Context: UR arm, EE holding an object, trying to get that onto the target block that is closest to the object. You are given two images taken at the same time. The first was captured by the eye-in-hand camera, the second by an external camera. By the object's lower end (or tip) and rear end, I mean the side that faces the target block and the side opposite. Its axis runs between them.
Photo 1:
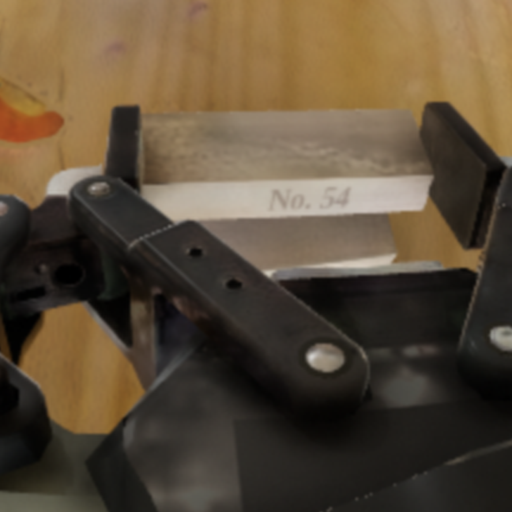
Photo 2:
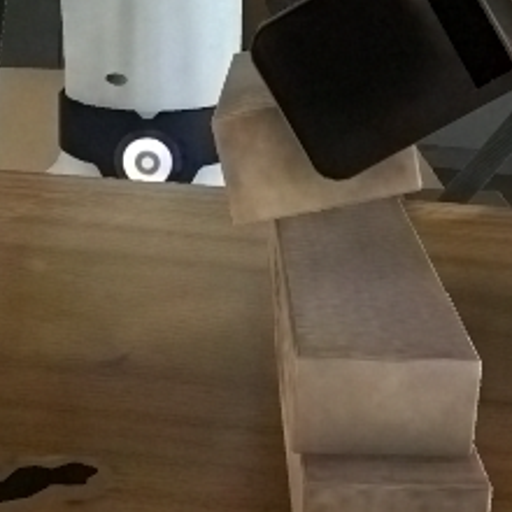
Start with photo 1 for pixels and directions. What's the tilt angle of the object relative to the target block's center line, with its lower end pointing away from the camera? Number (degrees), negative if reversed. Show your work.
If it were straight, the object would be seen about 28° from end-on
It's seen about 42° from end-on
Its rear end leans 42 - 28 = 14° further from the camera, so its lower end points nearer to the camera
Answer: -14
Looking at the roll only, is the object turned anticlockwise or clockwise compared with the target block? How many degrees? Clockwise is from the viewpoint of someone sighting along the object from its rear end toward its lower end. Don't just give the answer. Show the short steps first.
Across its lower end, its midline runs from [136, 184] to [410, 176]
Matched to the target block, that would run from [137, 189] to [408, 172]
So it's rolled about 3° clockwise
Answer: Clockwise, 3 deg
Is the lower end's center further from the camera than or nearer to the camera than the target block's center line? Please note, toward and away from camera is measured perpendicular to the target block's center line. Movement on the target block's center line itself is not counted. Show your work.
Photo 1: lower end at [279, 181], target block at [263, 230]
Photo 2: lower end at [318, 152], target block at [357, 260]
Let g be the gap along the axis, d the offset away from photo 1's camera, and s the offset to the right in photo 1
s ≈ 1.1 mm
In photo 1 it looks 13.8 mm out along the axis: 0.39 g + 0.92 d - 0.01 s = 13.8
In photo 2 it looks 16.8 mm out along the axis: 0.94 g + 0.07 d + 0.33 s = 16.8
Solving: g = 16.9 mm, d = 7.8 mm
Answer: Further
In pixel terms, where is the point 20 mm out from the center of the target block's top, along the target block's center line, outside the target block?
[270, 201]
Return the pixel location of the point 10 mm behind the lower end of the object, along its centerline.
[284, 155]
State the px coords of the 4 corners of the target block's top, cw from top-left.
[127, 203], [380, 177], [399, 255], [133, 286]
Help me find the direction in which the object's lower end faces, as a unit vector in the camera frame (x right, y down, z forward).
[-0.02, 0.70, 0.71]
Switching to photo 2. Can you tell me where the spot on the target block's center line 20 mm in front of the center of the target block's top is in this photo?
[365, 140]
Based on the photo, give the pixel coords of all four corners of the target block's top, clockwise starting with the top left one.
[268, 191], [400, 194], [487, 362], [293, 357]
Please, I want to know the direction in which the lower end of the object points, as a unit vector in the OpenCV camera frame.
[0.21, 0.95, 0.25]
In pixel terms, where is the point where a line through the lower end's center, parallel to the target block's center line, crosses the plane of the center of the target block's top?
[312, 251]
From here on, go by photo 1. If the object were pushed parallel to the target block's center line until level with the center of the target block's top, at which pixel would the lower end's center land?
[273, 207]
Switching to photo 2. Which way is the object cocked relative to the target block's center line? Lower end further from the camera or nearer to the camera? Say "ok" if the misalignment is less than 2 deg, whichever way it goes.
Nearer
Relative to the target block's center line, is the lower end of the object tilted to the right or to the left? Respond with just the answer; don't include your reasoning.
Right
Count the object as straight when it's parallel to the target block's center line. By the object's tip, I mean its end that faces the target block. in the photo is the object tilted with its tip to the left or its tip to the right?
right
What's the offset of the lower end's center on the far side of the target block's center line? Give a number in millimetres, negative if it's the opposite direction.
3.0
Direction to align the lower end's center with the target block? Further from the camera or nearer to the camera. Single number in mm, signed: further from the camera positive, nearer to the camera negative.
-3.0
